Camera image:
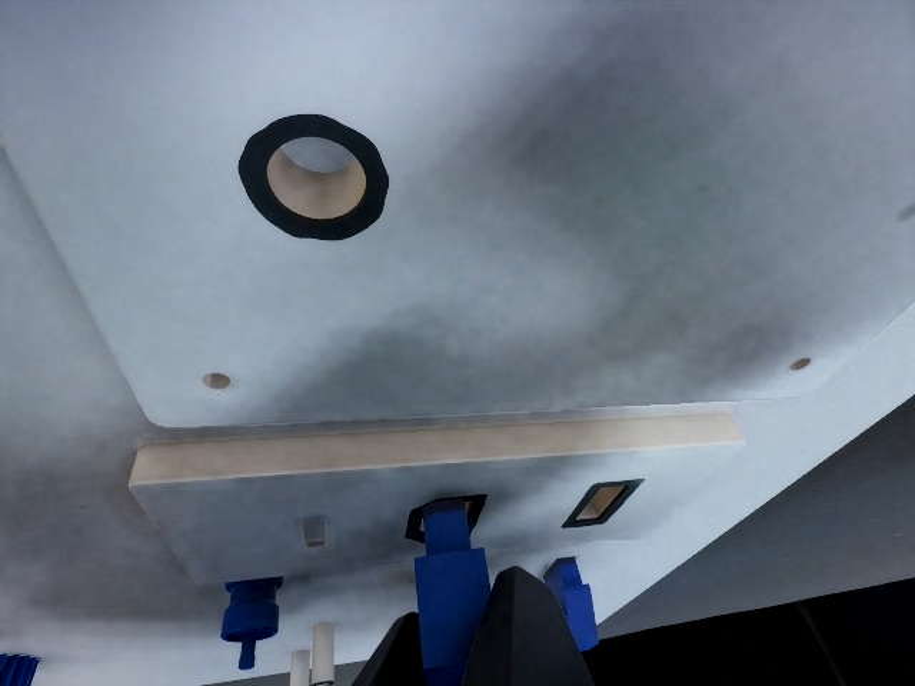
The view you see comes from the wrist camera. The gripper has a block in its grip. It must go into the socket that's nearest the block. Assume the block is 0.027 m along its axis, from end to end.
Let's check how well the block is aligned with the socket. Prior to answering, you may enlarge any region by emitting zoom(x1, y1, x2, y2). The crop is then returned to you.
zoom(350, 336, 700, 686)
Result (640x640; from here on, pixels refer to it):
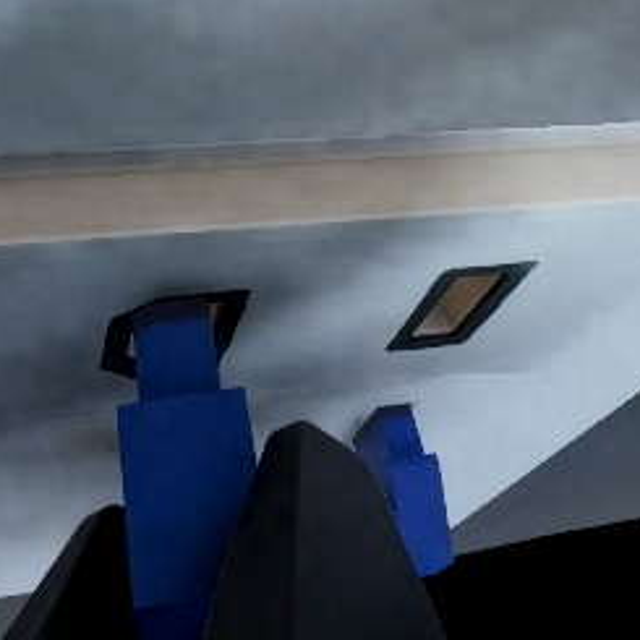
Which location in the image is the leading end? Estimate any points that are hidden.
(171, 334)
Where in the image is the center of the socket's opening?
(170, 339)
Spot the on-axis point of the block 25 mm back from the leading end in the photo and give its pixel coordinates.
(204, 598)
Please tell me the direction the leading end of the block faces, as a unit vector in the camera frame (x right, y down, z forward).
[-0.14, -0.73, 0.67]
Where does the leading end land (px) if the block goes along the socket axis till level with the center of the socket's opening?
(167, 308)
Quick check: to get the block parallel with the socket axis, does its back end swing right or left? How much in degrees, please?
right, 1 deg
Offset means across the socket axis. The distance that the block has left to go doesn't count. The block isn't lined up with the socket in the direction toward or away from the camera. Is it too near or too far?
Too near
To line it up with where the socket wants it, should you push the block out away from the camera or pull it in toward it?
Push out
